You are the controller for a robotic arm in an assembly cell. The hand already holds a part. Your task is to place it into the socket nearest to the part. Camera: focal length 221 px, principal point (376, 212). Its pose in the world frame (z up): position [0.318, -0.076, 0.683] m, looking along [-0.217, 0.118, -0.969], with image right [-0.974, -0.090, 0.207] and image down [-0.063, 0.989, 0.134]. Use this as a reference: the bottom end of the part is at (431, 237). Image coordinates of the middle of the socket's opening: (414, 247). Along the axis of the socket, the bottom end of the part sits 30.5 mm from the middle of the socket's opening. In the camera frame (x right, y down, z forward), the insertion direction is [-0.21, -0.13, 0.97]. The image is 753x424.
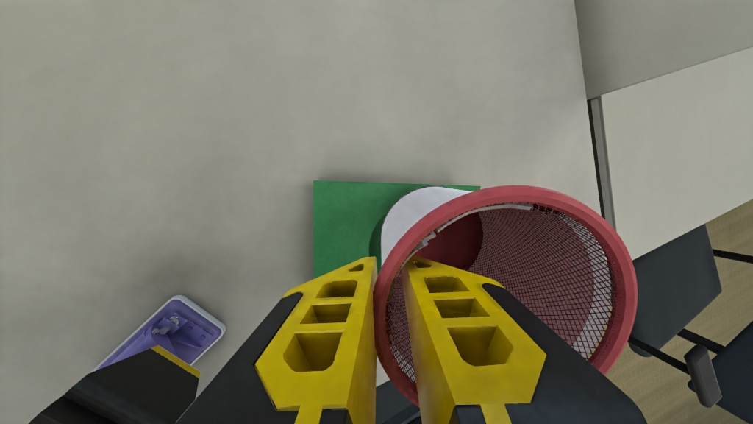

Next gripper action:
Tilt the part's rear end 11° right and 3° up in the image, pivoting on its leading end. Shift the part 1.8 mm left and 17.4 mm down in the image. Then push it straight in.

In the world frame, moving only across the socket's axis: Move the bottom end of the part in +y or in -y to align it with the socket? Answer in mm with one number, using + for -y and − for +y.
-17.5

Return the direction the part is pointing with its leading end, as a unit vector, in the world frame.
[-0.19, -0.06, -0.98]

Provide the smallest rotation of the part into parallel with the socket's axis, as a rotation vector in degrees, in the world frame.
[4, -11, 0]

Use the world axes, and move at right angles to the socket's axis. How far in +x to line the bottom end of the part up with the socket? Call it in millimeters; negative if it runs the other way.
+0.2

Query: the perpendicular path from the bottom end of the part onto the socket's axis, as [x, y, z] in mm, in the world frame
[0.2, 17.5, 0.0]
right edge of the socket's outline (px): (456, 244)
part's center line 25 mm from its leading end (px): (441, 248)
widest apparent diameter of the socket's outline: 92 px
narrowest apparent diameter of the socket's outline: 84 px
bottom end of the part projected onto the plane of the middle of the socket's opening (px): (416, 229)
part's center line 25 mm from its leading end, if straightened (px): (448, 246)
